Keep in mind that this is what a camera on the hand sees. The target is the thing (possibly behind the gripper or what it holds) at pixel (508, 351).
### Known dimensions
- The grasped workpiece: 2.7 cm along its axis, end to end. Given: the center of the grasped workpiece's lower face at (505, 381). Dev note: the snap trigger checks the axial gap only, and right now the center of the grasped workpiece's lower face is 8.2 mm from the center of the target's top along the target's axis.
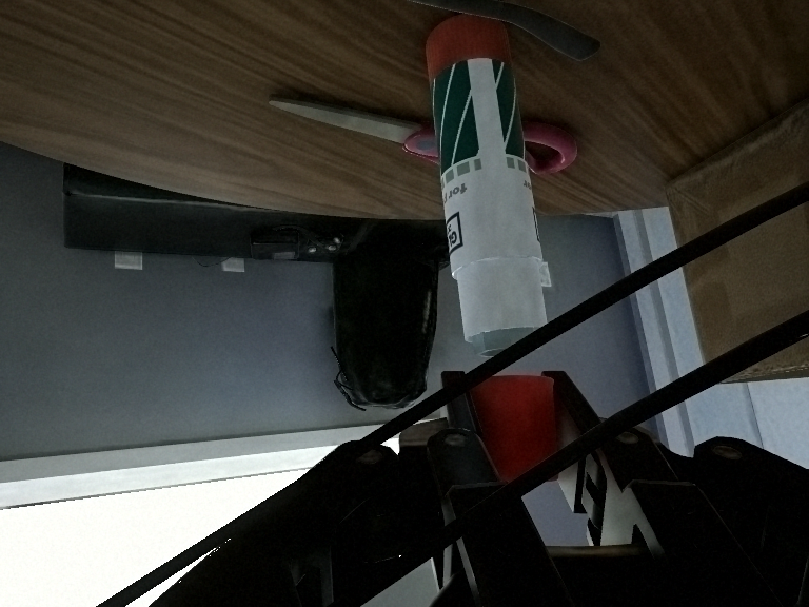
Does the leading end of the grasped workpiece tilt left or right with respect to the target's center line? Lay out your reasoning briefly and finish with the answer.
Leading end at (505, 381)
20 mm back along its center line: (509, 455)
If it were straight, that would be at (515, 455)
The difference has a component of 5.3 px left
At about 3.74 px/mm, that's 5.3 / 3.74 = 1.4 mm
Its rear end leans asin(1.4 / 20) = 4° that way, so its leading end points right
Final answer: Right

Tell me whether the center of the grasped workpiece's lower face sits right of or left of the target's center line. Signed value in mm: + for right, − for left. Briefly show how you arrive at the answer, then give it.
Leading end at (505, 381), target at (508, 351)
Gap along the axis ≈ 8.2 mm
Pushed straight on, it lands at (501, 352)
Its miss has a component of 6.6 px left
Scale that way ≈ 3.59 px/mm
Offset = 6.6 / 3.59 = 1.8 mm
Final answer: -1.8

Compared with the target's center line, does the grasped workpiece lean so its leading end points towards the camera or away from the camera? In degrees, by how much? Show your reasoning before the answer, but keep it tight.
If it were straight, the grasped workpiece would be seen about 85° from end-on
It's seen about 83° from end-on
Its rear end leans 85 - 83 = 2° towards the camera, so its leading end points away from the camera
Final answer: 2 degrees away
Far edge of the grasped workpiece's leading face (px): (506, 387)
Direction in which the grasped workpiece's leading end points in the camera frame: [-0.01, -0.97, 0.26]
